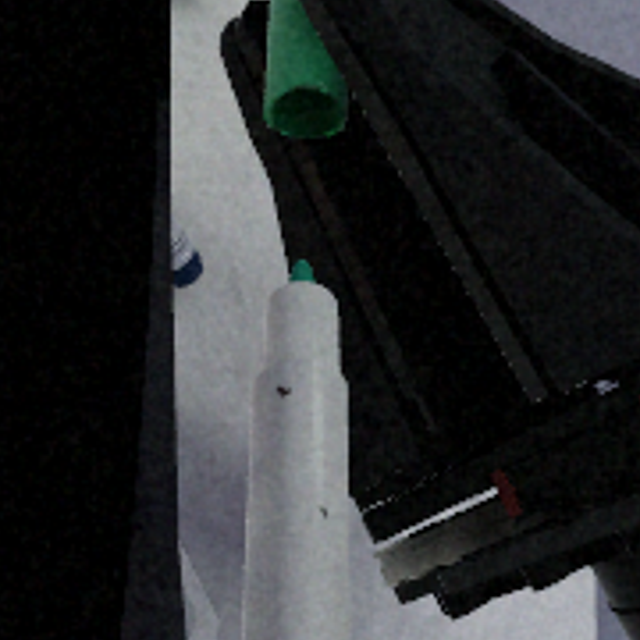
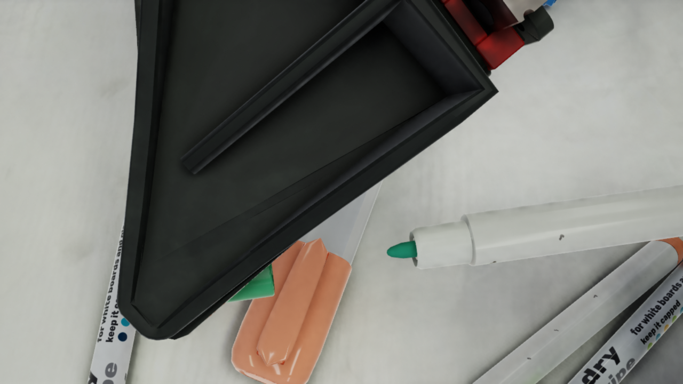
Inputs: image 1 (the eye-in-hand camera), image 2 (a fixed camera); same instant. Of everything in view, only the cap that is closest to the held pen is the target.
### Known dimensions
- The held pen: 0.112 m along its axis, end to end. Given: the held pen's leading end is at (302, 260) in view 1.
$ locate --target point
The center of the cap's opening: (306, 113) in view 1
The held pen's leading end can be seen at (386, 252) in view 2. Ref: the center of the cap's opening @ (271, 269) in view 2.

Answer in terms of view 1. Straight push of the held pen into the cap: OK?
Yes. It's lined up and straight, so slide it straight in.

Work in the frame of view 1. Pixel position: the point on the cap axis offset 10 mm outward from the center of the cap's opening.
(304, 167)

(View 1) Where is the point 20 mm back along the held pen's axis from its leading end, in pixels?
(300, 393)

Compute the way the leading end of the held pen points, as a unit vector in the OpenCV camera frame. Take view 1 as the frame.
[0.00, -0.87, 0.49]

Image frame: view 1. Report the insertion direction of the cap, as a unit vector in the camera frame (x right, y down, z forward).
[0.01, -0.88, 0.48]

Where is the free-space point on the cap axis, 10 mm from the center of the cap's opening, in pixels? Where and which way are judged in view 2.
(317, 263)

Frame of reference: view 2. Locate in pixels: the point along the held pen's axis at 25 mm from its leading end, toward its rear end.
(495, 237)

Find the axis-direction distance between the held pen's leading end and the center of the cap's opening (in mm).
25.7

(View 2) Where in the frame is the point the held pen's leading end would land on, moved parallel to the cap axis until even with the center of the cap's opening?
(271, 269)

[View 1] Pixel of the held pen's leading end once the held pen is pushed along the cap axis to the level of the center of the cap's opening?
(306, 114)
